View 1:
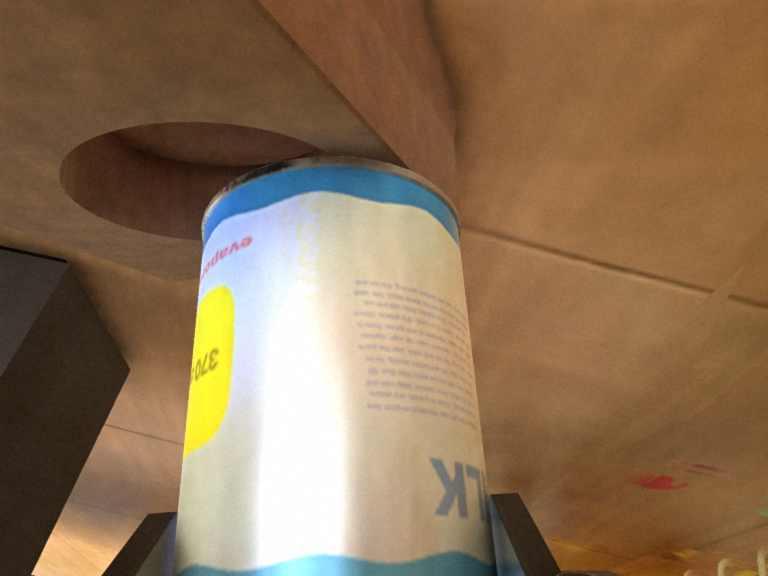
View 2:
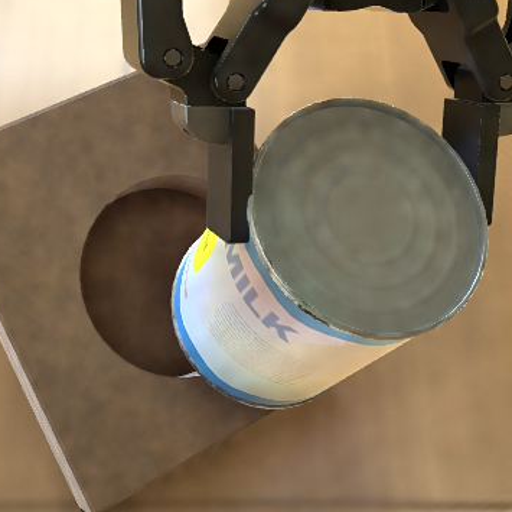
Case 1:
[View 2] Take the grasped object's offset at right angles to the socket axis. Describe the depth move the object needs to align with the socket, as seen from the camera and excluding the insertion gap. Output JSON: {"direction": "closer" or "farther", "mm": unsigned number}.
{"direction": "closer", "mm": 25.9}
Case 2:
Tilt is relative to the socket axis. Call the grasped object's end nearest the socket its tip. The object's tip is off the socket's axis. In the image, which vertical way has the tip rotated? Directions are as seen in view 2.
Down
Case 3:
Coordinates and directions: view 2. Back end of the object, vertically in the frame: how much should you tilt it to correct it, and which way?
12°, down
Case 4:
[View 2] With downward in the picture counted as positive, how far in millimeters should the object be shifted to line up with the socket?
-22.4 mm
